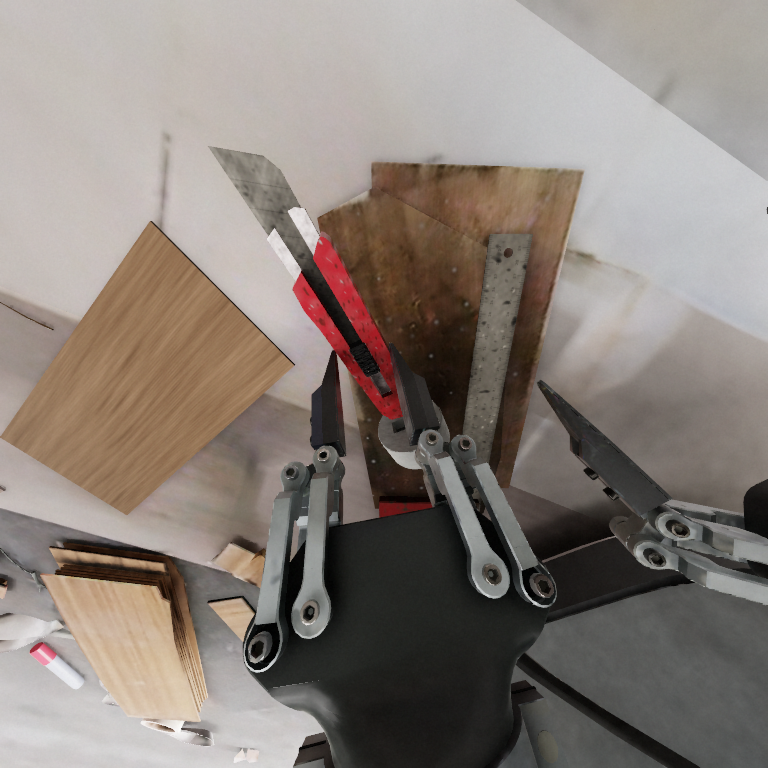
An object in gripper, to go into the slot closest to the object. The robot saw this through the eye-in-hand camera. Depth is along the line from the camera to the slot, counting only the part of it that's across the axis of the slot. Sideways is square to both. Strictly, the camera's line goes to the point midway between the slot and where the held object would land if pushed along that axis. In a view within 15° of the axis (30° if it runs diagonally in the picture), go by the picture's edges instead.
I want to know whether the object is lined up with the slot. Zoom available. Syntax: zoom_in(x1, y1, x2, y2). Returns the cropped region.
zoom_in(310, 300, 480, 470)
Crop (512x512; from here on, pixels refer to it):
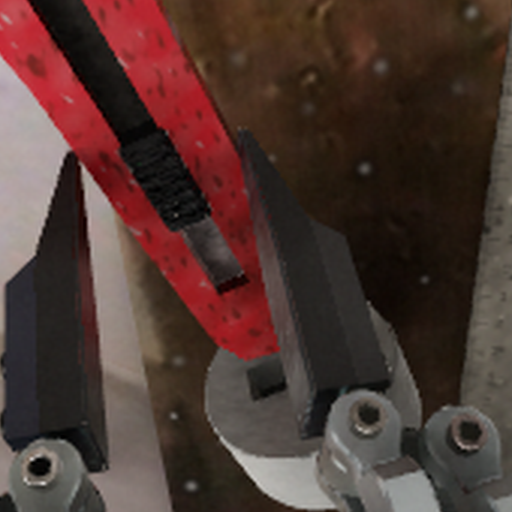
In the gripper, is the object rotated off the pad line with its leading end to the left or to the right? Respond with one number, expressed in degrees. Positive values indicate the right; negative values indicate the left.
20
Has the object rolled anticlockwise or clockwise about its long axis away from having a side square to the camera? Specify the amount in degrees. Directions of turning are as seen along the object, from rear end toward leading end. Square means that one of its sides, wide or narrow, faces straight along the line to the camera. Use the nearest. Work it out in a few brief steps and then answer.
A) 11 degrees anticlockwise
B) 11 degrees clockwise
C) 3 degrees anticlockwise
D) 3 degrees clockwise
Across its leading end, its midline runs from [256, 346] to [304, 326]
Square to the camera, that would run from [257, 349] to [303, 322]
So it's rolled about 11° clockwise
Final answer: B
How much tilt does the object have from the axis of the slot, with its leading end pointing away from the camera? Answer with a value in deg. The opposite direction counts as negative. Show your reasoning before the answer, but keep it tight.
If it were straight, the object would be seen about 44° from end-on
It's seen about 40° from end-on
Its rear end leans 44 - 40 = 4° nearer to the camera, so its leading end points further from the camera
Final answer: 4
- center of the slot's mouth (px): [295, 367]
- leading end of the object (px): [280, 336]
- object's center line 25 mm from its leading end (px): [245, 277]
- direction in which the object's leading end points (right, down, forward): [0.39, 0.64, 0.67]
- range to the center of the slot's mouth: 20.2 cm
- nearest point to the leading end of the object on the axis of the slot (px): [279, 342]
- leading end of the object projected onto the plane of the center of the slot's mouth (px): [295, 362]
